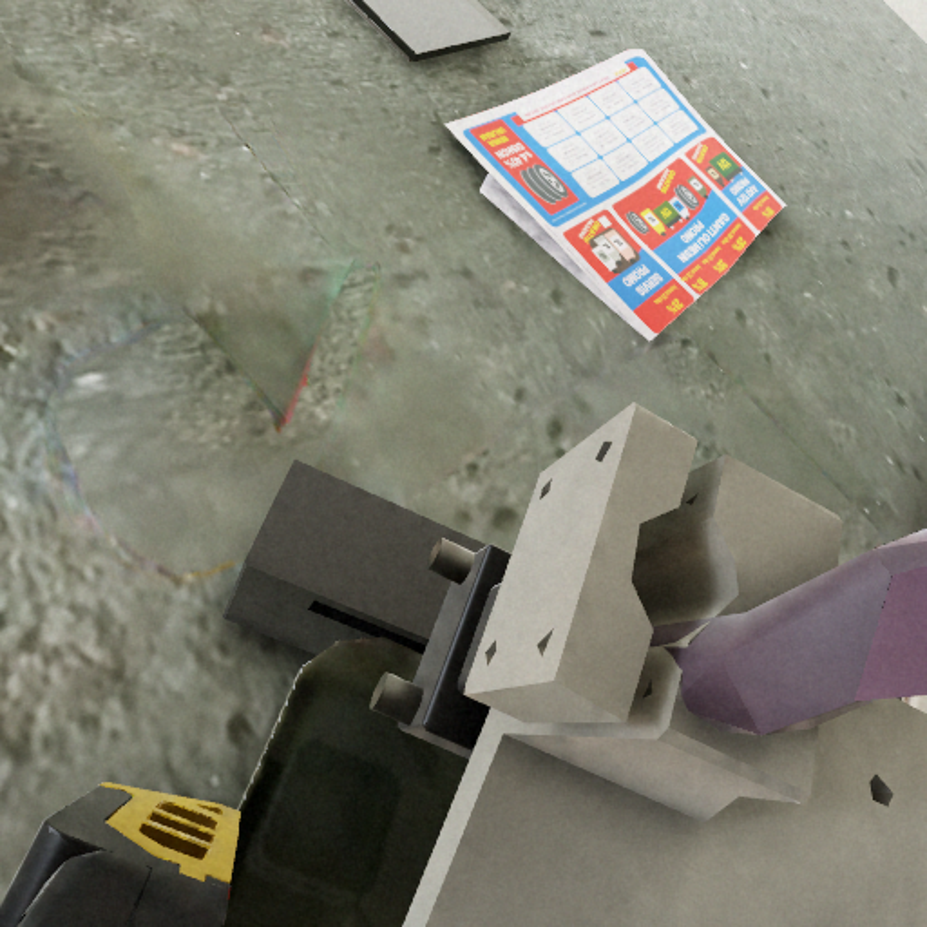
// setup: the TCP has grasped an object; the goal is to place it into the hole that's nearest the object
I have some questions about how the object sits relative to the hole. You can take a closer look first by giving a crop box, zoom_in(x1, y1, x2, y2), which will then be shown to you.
zoom_in(60, 367, 620, 927)
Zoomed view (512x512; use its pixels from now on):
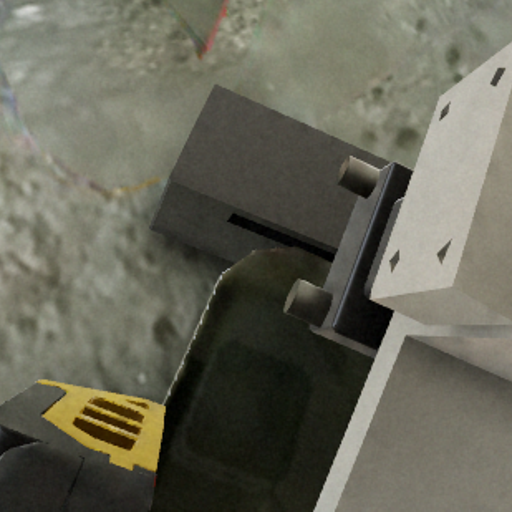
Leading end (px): (331, 264)
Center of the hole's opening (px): (315, 251)
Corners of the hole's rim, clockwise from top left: (232, 212), (402, 281), (391, 287), (226, 221)
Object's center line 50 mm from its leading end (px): (270, 453)
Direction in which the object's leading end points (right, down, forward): [0.26, -0.78, 0.57]
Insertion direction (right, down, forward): [0.24, -0.78, 0.58]
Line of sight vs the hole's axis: 70 degrees
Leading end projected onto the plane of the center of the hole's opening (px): (332, 257)

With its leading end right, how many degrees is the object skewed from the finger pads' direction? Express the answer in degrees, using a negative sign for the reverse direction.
-1

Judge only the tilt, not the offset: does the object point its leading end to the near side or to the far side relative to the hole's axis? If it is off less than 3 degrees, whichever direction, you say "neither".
neither

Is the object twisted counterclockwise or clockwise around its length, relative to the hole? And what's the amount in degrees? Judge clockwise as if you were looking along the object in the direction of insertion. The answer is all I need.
0 degrees
